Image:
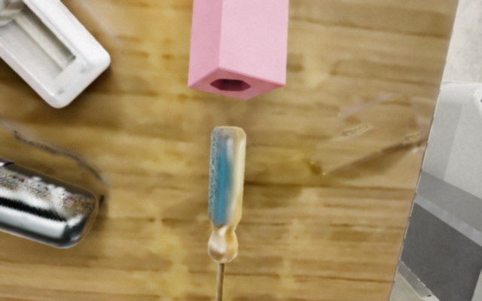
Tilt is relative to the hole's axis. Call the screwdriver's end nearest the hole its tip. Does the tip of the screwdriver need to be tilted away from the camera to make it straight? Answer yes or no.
yes

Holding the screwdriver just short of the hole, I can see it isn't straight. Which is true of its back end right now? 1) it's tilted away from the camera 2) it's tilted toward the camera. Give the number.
1

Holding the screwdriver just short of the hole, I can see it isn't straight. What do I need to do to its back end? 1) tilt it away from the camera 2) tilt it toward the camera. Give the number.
2

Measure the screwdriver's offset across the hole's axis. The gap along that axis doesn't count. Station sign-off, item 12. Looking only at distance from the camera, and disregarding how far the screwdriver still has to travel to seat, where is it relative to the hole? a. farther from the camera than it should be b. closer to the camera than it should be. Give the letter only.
a

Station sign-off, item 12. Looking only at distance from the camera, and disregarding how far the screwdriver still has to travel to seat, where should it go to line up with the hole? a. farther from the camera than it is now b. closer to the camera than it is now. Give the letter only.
b
